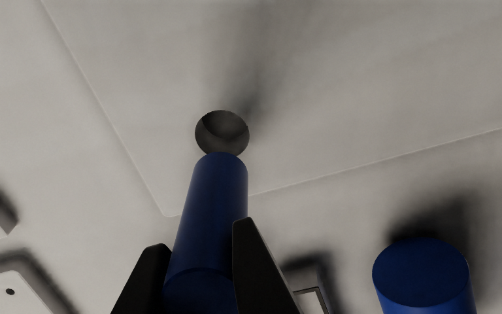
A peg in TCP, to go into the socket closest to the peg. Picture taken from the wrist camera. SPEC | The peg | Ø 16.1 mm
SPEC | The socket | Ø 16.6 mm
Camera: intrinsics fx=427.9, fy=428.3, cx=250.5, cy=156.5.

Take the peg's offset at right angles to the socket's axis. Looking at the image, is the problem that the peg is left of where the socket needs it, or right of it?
It's right of it.

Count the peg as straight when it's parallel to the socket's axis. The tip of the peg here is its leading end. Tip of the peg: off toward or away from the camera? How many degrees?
Away, 4.4°

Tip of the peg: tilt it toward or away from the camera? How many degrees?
Toward, 4.4°

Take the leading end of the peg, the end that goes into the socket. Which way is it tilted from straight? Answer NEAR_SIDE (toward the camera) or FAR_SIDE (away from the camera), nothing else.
FAR_SIDE

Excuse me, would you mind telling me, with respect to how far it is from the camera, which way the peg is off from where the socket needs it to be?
Too far from the camera

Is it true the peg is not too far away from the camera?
No

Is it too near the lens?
No
